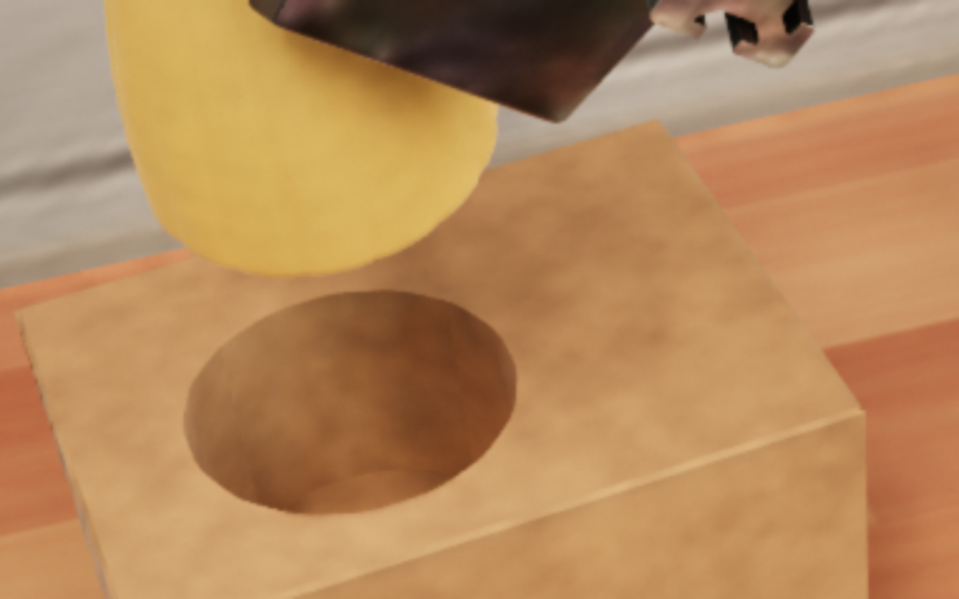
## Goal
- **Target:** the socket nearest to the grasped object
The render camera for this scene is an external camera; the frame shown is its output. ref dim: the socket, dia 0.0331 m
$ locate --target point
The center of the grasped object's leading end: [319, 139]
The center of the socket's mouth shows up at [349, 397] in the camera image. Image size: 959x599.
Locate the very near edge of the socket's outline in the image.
[371, 510]

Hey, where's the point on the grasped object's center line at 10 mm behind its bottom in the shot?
[294, 60]

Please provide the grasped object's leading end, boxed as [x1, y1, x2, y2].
[141, 7, 498, 281]

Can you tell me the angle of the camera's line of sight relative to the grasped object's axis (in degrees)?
44

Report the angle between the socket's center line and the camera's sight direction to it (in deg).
50

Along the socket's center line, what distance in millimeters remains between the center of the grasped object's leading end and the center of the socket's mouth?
32.3 mm

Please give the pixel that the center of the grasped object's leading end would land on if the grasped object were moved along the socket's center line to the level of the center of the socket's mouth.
[372, 410]

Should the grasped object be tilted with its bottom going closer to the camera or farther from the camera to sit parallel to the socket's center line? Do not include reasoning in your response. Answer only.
closer

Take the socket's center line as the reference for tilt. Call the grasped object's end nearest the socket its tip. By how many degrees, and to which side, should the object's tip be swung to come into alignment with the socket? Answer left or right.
4 degrees, left

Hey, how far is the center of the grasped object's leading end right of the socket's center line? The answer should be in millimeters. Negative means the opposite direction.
1.9

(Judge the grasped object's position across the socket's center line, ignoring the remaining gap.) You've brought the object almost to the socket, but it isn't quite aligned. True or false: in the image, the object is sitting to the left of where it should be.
False

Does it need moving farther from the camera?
Yes.

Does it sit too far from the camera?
No.
